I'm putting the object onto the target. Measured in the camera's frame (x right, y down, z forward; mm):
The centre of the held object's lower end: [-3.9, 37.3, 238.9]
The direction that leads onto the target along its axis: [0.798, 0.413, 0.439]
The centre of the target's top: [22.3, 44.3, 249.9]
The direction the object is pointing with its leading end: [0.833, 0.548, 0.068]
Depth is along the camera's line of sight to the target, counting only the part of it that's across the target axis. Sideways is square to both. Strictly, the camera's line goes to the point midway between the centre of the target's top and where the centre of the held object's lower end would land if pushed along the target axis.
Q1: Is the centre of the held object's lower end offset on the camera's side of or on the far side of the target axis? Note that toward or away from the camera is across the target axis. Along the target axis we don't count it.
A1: far side
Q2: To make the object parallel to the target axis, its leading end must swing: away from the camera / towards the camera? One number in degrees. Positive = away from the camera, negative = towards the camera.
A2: 21
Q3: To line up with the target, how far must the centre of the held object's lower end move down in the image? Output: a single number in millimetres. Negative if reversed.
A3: -5.5
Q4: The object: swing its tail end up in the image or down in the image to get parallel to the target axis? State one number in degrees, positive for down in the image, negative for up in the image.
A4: 9
